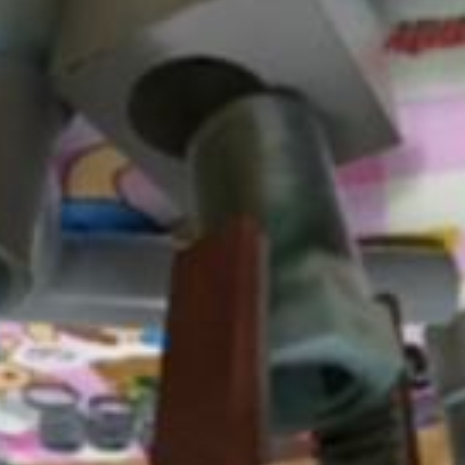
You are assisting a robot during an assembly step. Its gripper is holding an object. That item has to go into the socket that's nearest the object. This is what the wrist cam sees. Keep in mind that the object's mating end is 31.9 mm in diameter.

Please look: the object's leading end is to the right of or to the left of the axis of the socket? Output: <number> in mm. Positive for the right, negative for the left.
13.0

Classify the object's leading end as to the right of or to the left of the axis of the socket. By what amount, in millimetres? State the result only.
right, 13.0 mm

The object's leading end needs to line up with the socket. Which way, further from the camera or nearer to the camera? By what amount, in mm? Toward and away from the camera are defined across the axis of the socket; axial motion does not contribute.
nearer, 4.9 mm

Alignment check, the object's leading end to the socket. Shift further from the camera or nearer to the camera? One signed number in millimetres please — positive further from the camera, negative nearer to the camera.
-4.9

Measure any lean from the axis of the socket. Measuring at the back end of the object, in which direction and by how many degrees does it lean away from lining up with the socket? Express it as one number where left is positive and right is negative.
-5.7°

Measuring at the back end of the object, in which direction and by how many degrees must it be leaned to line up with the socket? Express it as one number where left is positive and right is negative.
+5.7°

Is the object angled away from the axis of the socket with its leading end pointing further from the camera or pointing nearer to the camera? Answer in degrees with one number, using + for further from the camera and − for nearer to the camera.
6.3

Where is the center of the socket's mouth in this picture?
x=200, y=112

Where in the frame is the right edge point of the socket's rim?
x=274, y=112

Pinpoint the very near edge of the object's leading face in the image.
x=257, y=94

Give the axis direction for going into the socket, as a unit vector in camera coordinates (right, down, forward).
[-0.14, -0.80, 0.58]

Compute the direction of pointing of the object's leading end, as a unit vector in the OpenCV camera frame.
[-0.25, -0.73, 0.64]

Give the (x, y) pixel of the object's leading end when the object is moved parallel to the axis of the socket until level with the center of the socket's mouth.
x=255, y=126

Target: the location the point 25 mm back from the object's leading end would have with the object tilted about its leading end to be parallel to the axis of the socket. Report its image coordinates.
x=259, y=238
